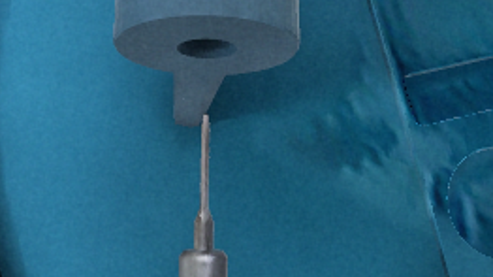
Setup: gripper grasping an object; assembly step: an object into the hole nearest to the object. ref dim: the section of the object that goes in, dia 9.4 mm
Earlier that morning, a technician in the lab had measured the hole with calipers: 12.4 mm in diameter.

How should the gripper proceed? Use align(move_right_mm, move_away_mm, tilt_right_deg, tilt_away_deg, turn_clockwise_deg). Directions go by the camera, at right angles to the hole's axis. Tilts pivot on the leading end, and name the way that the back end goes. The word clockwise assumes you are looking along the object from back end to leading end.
align(0.0, 3.2, 0, -8, 0)

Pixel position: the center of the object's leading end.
[205, 113]

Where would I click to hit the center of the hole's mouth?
[206, 49]

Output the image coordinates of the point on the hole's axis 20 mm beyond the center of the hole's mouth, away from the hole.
[205, 145]

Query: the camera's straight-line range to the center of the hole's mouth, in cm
14.6 cm

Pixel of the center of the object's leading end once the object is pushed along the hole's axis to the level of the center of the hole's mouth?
[206, 43]

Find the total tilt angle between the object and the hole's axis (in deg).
8.0
